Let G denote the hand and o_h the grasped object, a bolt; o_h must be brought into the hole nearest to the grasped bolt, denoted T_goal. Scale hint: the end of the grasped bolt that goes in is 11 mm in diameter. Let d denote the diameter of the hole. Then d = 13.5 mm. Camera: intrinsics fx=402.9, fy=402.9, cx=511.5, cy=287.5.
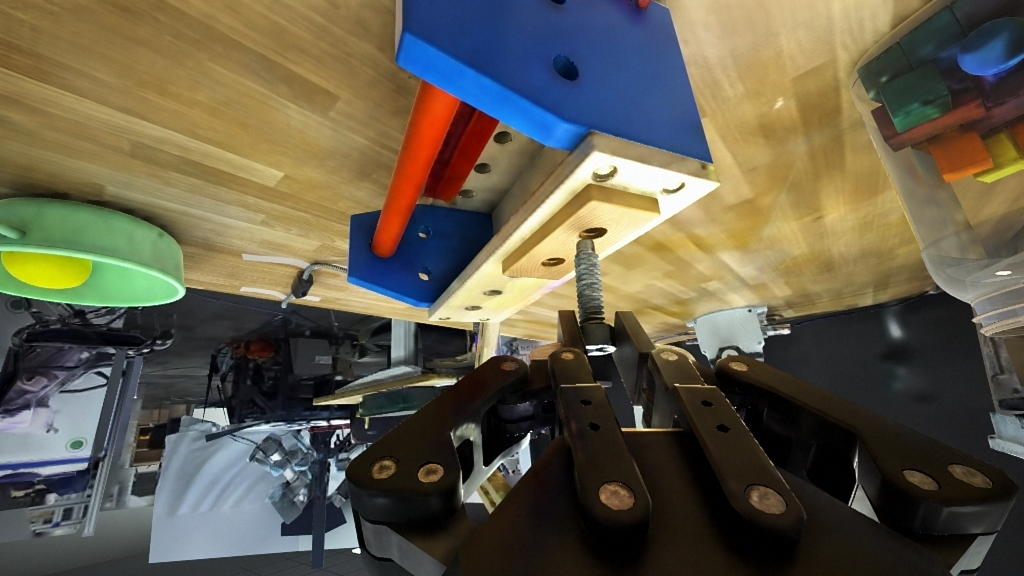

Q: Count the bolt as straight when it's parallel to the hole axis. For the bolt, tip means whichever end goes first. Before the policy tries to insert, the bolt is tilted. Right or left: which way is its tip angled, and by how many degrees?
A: Right, 3 degrees
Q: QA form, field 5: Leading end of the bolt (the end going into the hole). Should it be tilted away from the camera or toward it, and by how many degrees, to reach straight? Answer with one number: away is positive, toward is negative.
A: -3°
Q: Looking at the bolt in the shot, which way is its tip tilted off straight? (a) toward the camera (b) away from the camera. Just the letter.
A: b
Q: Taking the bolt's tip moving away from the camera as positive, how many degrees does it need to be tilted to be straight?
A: -3°
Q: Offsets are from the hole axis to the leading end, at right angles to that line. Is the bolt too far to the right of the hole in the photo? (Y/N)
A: N
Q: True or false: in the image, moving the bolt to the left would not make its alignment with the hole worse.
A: False
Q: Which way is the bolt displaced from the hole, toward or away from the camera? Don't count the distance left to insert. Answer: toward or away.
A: toward
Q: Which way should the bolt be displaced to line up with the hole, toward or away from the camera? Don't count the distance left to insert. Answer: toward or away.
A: away
